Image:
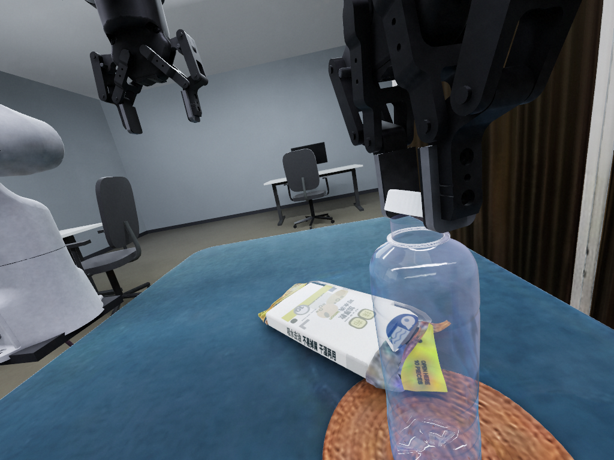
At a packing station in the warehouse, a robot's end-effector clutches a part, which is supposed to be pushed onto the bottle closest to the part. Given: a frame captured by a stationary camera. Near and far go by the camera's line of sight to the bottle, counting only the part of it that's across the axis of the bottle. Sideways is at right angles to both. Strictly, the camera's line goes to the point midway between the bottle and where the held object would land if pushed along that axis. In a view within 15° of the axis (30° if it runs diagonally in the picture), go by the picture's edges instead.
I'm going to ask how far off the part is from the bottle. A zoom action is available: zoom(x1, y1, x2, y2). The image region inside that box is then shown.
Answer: zoom(350, 180, 470, 300)
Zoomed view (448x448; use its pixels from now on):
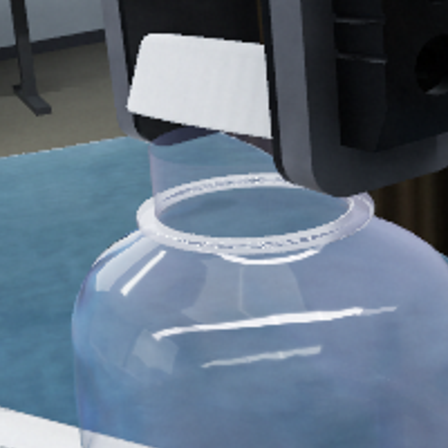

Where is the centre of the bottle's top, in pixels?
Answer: (249, 205)

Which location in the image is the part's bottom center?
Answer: (244, 127)

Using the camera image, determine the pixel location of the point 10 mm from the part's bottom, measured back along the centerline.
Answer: (259, 54)

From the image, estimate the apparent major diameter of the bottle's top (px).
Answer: 239 px

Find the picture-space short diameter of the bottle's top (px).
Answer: 72 px

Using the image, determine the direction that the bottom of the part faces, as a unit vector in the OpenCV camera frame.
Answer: [-0.13, 0.98, 0.18]

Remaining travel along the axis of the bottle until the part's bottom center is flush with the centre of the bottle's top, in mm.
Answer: 11.5 mm

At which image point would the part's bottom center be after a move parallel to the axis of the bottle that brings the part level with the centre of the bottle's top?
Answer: (250, 206)

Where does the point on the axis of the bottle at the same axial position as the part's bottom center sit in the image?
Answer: (243, 127)

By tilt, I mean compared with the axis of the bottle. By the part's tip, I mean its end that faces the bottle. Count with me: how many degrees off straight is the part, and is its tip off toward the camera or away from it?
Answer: 11 degrees, toward the camera.

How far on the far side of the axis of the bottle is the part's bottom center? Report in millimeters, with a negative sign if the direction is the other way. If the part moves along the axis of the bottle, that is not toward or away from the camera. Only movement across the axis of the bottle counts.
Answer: -0.2

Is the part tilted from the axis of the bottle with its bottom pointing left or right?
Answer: Left

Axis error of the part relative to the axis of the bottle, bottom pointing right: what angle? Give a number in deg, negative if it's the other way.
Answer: -15
